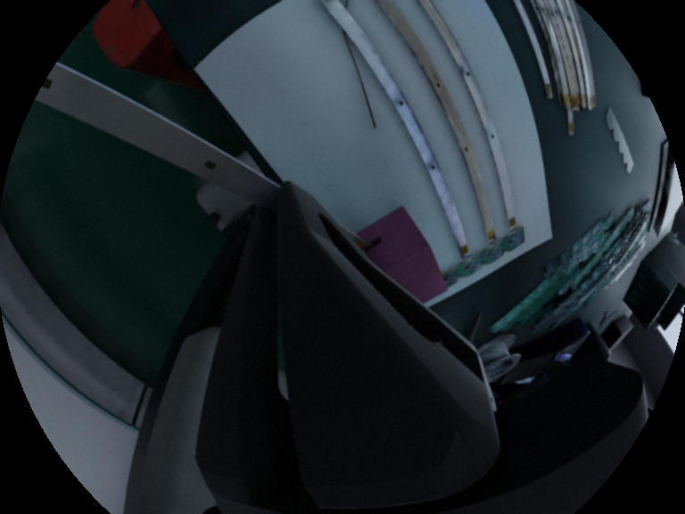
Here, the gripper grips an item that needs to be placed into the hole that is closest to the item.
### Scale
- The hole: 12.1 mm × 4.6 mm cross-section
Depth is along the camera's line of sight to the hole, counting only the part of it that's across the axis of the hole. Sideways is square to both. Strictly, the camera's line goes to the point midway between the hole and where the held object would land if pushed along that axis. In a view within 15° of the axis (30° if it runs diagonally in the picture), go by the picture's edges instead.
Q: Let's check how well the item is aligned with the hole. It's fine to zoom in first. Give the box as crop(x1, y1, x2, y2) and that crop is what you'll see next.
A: crop(320, 200, 420, 300)
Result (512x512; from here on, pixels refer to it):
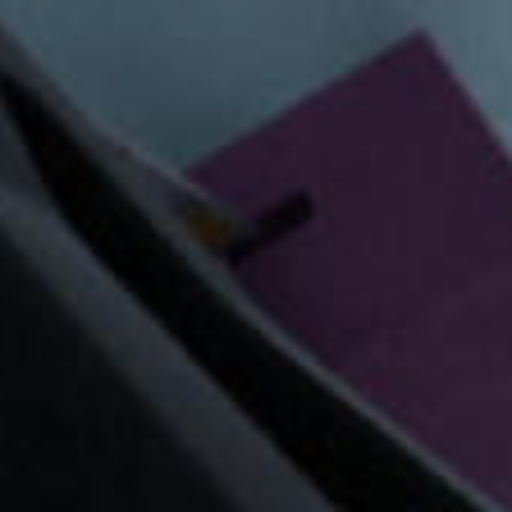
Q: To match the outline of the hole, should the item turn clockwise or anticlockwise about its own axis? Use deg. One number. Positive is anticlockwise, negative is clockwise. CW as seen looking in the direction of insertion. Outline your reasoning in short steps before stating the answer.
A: Across its leading end, its midline runs from (188, 277) to (255, 229)
Matched to the hole, that would run from (187, 275) to (256, 230)
So it's rolled about 3° anticlockwise
So: -3
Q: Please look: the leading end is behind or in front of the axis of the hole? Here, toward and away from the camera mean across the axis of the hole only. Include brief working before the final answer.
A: Leading end at (221, 253), hole at (263, 230)
Gap along the axis ≈ 3.0 mm
Pushed straight in, it lands at (234, 268)
Its miss has a component of 11.4 px toward the viewer
Scale that way ≈ 6.5 px/mm
Offset = 11.4 / 6.5 = 1.8 mm
So: In front
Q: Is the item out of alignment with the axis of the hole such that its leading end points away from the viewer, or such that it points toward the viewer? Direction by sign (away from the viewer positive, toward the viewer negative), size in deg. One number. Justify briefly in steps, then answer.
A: If it were straight, the item would be seen about 46° from end-on
It's seen about 28° from end-on
Its back end leans 46 - 28 = 18° toward the viewer, so its leading end points away from the viewer
So: 18
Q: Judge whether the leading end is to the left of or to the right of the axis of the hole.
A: Left
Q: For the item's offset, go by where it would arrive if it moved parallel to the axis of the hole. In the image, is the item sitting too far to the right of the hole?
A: No
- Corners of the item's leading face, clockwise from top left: (186, 272), (252, 224), (258, 234), (191, 282)
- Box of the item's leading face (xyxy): [186, 224, 258, 282]
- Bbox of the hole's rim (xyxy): [211, 189, 317, 272]
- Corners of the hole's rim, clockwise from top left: (211, 243), (304, 189), (317, 216), (221, 272)
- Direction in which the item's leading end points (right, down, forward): [0.49, 0.21, 0.85]
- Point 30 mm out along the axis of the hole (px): (121, 52)
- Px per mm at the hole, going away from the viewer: 6.4
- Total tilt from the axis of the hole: 20°
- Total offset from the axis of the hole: 5.4 mm
